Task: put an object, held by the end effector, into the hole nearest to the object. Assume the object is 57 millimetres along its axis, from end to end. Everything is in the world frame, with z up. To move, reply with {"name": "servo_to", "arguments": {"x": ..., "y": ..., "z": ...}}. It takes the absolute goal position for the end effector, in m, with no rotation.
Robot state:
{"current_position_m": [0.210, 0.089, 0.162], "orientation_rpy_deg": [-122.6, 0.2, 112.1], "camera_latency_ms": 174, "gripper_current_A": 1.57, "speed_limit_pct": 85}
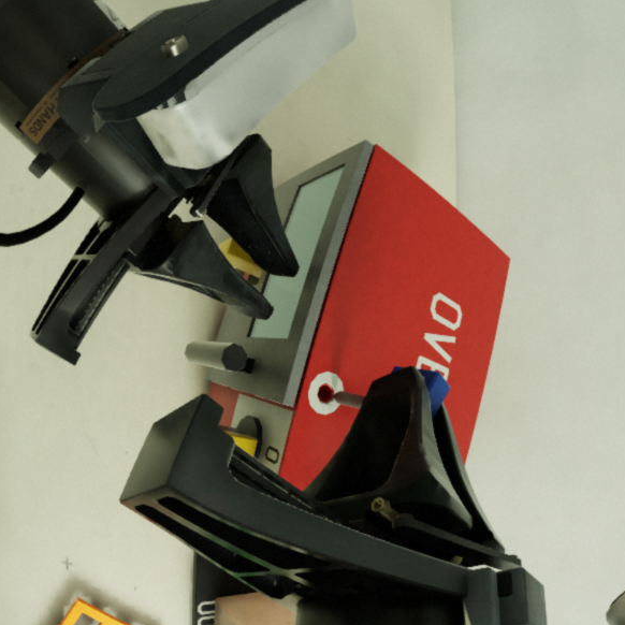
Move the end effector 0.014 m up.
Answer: {"name": "servo_to", "arguments": {"x": 0.210, "y": 0.089, "z": 0.176}}
